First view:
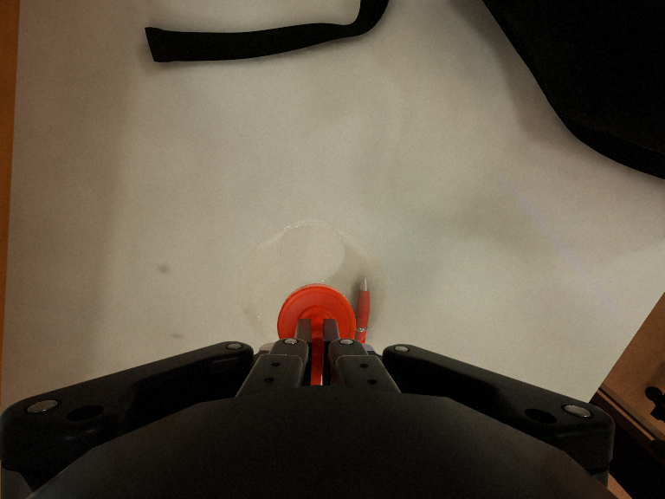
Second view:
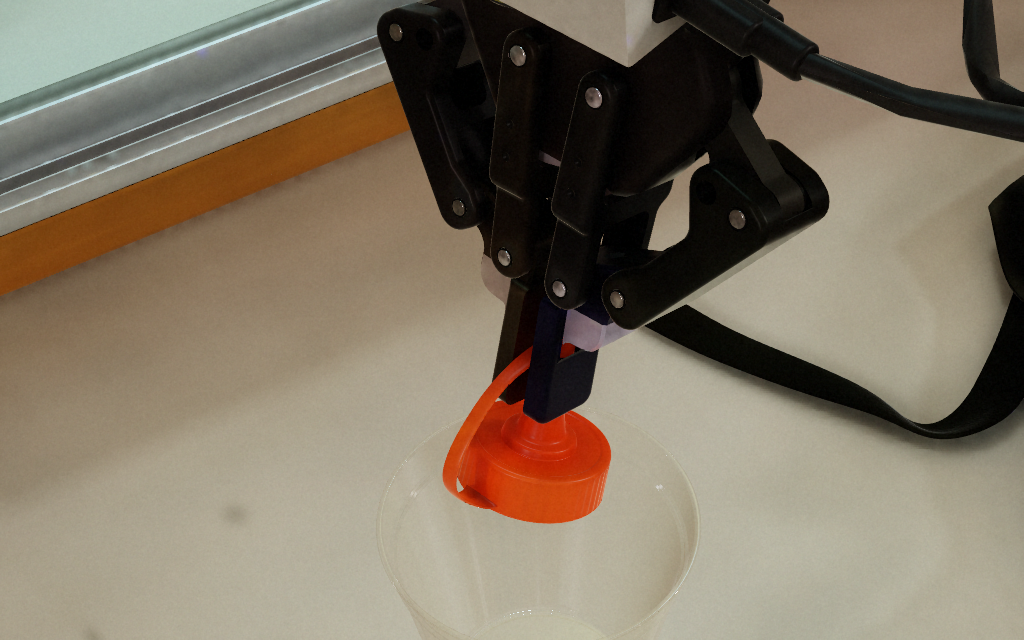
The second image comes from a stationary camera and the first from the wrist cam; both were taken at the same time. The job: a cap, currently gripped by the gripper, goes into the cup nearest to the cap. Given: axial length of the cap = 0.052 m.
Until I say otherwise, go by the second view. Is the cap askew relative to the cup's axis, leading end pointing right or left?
left

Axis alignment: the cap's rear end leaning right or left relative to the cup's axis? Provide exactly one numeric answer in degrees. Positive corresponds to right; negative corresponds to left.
12

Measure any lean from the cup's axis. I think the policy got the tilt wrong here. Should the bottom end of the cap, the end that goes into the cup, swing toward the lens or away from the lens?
away

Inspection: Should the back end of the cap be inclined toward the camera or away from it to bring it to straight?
The back end should be inclined 16° toward the camera.

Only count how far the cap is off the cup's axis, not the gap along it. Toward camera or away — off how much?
5 mm toward the camera.

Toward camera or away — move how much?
5 mm away from the camera.
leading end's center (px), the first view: (316, 322)
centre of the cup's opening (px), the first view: (313, 295)
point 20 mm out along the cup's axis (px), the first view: (314, 311)
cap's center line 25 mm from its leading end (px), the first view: (316, 333)
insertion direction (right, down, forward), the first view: [-0.08, -0.32, 0.94]
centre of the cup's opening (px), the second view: (538, 520)
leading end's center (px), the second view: (527, 480)
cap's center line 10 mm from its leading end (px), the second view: (533, 450)
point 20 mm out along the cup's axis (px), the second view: (537, 474)
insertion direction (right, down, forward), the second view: [0.02, 0.70, 0.72]
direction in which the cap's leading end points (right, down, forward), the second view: [-0.18, 0.85, 0.49]
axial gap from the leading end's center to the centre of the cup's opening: 23 mm
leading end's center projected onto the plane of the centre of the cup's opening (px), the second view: (528, 533)
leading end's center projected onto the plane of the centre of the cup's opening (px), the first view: (315, 303)

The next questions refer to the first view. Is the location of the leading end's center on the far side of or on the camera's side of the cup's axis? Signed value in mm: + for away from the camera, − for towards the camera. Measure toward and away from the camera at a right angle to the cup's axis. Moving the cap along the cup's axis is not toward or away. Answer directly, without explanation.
6

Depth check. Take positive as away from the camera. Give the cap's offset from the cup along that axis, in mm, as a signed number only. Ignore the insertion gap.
+6
